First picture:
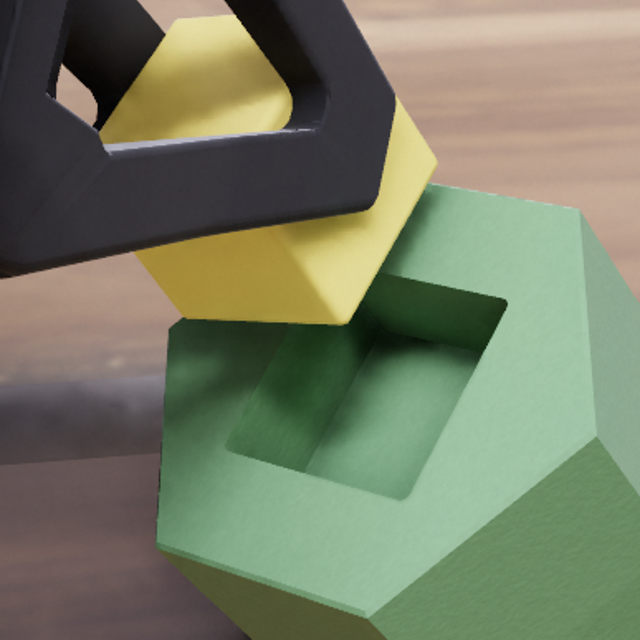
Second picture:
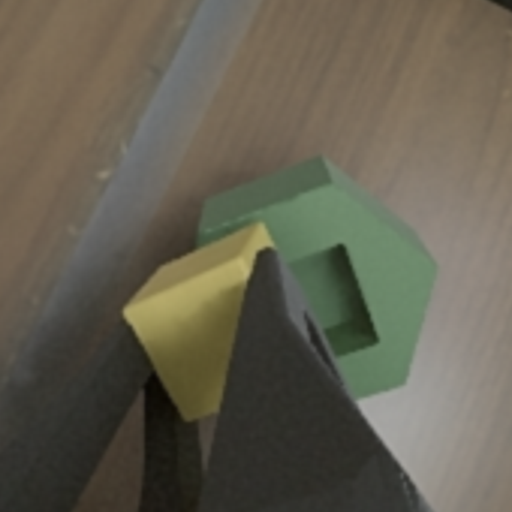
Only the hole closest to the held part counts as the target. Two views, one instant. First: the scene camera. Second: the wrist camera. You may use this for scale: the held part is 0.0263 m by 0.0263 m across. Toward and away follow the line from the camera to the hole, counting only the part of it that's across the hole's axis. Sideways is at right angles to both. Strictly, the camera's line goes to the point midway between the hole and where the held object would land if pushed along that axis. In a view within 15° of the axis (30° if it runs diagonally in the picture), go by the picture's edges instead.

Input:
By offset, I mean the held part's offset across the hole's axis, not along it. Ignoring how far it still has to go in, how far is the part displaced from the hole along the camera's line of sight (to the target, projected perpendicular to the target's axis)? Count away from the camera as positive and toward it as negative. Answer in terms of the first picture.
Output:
+17.2 mm
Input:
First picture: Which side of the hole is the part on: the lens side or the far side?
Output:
the far side
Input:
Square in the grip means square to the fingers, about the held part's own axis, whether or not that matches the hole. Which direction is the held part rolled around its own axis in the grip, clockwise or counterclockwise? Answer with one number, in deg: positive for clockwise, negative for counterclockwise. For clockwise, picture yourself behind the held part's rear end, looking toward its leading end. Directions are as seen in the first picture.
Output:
-1
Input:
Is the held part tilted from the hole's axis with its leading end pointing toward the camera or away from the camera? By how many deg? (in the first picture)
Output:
9 deg toward
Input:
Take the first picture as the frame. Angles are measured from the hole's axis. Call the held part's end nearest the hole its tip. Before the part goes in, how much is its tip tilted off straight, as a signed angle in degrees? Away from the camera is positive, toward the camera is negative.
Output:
-9°
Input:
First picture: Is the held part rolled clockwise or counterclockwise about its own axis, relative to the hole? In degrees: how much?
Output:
6 deg counterclockwise
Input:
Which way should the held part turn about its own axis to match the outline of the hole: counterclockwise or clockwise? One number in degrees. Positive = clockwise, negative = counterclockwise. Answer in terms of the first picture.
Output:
6
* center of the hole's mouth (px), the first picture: [364, 375]
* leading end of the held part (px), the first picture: [312, 242]
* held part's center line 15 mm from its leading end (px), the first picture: [251, 157]
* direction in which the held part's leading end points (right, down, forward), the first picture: [0.48, 0.66, 0.58]
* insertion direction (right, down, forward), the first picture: [0.45, 0.55, 0.70]
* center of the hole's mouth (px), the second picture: [306, 313]
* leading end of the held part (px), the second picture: [236, 295]
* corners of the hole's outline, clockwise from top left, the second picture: [230, 283], [343, 242], [380, 343], [272, 379]
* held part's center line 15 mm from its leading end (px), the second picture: [223, 321]
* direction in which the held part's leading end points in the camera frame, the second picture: [0.17, -0.32, 0.93]
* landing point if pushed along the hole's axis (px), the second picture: [237, 284]
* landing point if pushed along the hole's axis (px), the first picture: [332, 268]
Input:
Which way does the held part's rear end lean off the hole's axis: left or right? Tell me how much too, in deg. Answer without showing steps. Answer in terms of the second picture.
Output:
9 deg left
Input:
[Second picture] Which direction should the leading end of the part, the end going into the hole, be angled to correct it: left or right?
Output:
left
